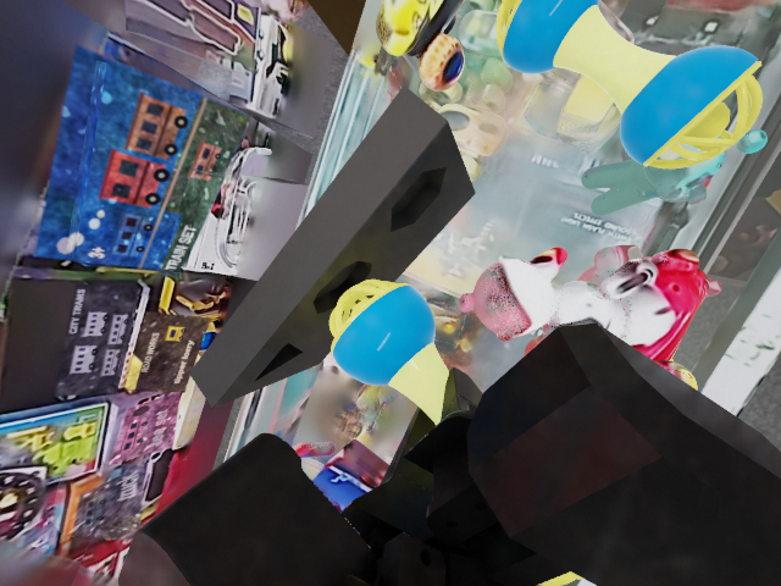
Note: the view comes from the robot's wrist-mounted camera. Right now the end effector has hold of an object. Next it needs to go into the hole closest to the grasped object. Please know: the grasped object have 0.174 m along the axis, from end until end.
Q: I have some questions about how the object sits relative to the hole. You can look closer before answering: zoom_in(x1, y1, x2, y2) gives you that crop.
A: zoom_in(220, 190, 470, 440)
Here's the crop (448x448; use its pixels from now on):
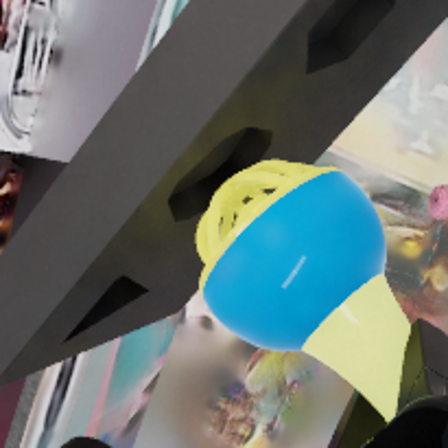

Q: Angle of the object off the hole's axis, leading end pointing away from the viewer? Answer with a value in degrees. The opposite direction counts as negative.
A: 5

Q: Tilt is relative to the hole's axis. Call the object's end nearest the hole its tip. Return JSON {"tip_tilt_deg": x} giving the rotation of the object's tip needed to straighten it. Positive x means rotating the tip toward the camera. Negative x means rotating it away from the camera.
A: {"tip_tilt_deg": 5}
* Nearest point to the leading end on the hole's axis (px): (240, 196)
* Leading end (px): (232, 186)
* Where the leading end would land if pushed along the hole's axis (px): (211, 163)
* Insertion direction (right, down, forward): [-0.67, -0.71, 0.24]

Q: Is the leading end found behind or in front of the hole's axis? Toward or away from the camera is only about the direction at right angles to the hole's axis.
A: In front
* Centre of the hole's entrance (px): (221, 174)

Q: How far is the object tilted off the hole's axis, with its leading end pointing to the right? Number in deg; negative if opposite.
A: 0
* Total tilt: 5 deg
